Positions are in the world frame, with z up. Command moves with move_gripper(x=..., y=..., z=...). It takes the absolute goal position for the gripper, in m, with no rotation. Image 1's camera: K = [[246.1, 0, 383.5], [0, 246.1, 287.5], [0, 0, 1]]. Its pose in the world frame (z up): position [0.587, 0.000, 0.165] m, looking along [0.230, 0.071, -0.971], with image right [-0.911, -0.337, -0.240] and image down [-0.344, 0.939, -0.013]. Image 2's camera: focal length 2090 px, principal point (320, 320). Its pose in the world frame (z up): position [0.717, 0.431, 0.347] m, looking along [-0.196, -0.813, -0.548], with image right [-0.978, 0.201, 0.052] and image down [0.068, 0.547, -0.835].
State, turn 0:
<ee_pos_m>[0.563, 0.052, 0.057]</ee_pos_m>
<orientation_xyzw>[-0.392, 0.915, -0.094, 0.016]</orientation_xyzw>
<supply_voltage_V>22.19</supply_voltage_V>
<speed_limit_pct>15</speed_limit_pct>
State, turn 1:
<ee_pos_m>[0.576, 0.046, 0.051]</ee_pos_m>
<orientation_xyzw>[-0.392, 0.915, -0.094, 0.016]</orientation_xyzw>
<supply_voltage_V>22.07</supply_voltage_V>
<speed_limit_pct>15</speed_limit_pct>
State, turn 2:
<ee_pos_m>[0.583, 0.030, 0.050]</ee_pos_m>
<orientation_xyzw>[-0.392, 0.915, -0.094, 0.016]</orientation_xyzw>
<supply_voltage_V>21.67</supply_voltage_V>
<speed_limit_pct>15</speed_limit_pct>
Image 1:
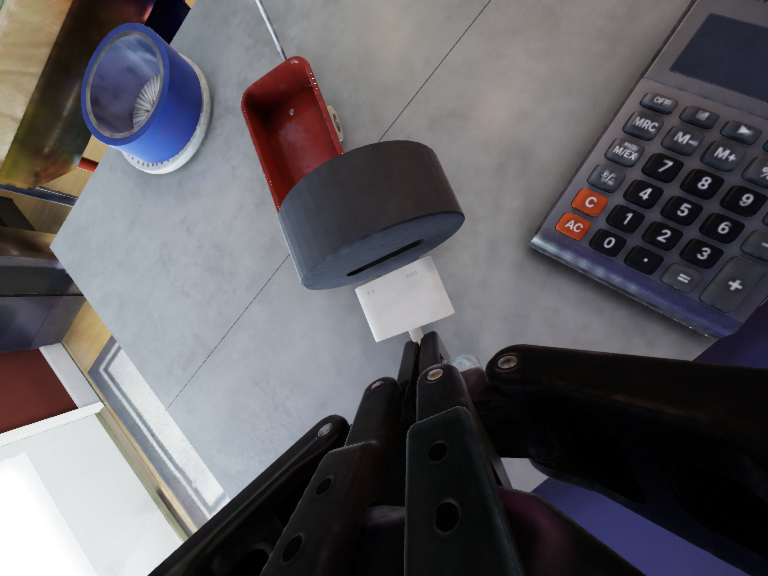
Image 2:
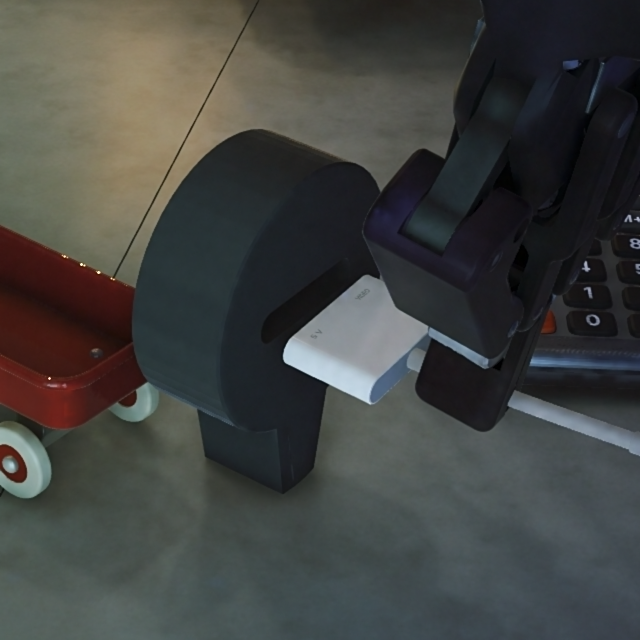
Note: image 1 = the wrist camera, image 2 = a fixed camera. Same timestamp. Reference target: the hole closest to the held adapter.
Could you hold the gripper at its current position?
move_gripper(x=0.583, y=0.030, z=0.050)

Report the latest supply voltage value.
21.67 V

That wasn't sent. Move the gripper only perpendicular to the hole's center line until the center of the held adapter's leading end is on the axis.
move_gripper(x=0.583, y=0.030, z=0.052)
